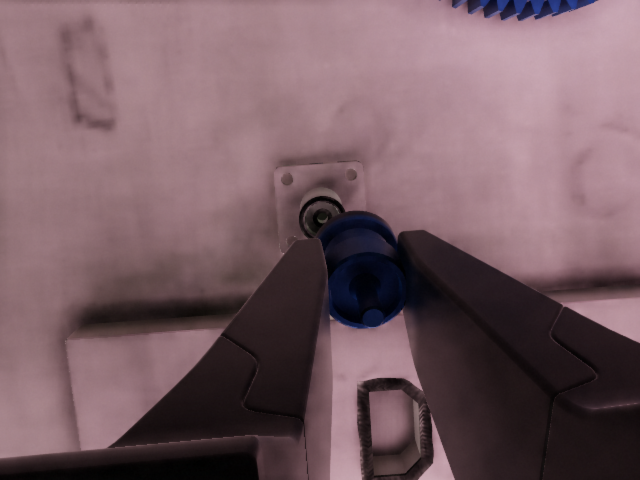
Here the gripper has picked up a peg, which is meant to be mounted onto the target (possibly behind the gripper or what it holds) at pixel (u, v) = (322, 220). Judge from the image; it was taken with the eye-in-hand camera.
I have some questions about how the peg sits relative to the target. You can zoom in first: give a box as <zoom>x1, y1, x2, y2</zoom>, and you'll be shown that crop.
<zoom>240, 130, 460, 350</zoom>
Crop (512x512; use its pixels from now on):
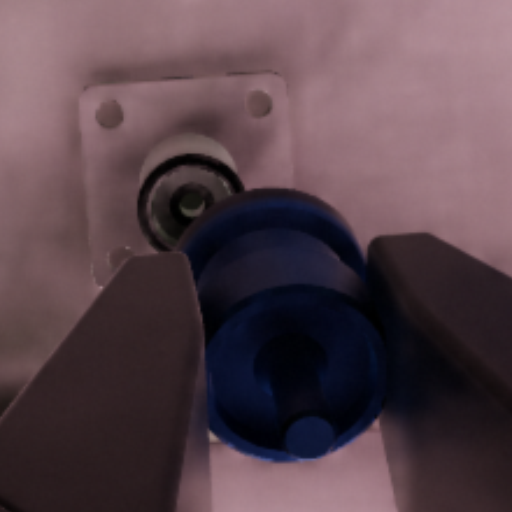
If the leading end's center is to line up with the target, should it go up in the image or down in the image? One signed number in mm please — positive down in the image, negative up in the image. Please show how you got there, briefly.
Leading end at [266, 275], target at [192, 209]
Gap along the axis ≈ 5.3 mm
Pushed straight on, it lands at [261, 262]
Its miss has a component of 52.5 px down in the image
Scale that way ≈ 13.08 px/mm
Offset = 52.5 / 13.08 = 4.0 mm
So: -4.0
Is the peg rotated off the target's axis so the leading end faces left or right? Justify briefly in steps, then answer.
Leading end at [266, 275]
20 mm back along its center line: [304, 419]
If it were straight, that would be at [288, 340]
The difference has a component of 18.7 px right
At about 16.4 px/mm, that's 18.7 / 16.4 = 1.1 mm
Its back end leans asin(1.1 / 20) = 3° that way, so its leading end points left
So: Left
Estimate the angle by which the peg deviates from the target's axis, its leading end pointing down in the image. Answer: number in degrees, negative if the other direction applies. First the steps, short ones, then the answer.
Leading end at [266, 275]
20 mm back along its center line: [304, 419]
If it were straight, that would be at [288, 340]
The difference has a component of 82.0 px down in the image
At about 15.92 px/mm, that's 82.0 / 15.92 = 5.2 mm
Its back end leans asin(5.2 / 20) = 15° that way, so its leading end points up in the image
So: -15
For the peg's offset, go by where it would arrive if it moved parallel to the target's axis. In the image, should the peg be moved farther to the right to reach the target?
No
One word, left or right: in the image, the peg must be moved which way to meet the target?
left
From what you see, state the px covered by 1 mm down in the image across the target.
13.2
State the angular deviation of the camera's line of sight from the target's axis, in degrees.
9
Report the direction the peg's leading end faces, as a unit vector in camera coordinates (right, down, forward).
[-0.07, -0.43, 0.90]
